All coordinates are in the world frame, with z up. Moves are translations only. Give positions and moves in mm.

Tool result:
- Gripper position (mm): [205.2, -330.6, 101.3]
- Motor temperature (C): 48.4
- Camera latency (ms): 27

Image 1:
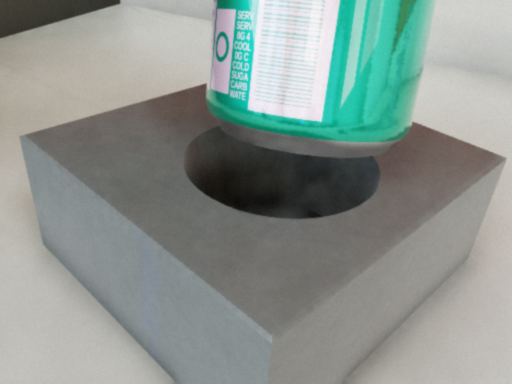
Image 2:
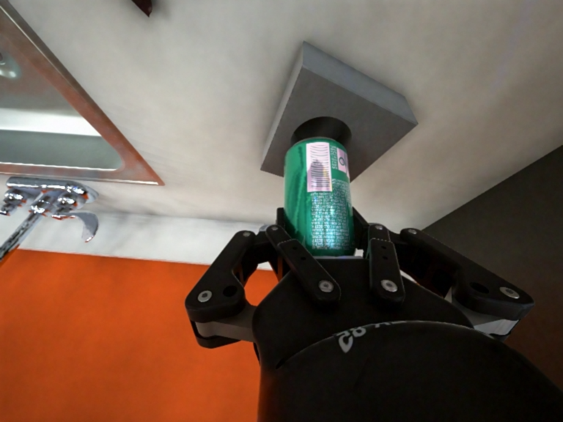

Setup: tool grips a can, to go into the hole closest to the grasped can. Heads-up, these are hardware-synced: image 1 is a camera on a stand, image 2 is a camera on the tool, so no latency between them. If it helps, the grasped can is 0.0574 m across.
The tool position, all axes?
[205.2, -330.6, 101.3]
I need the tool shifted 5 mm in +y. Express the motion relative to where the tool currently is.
[0.0, 5.0, 0.0]
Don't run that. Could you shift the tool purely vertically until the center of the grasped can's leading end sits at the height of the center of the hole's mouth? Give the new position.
[205.2, -330.6, 93.1]
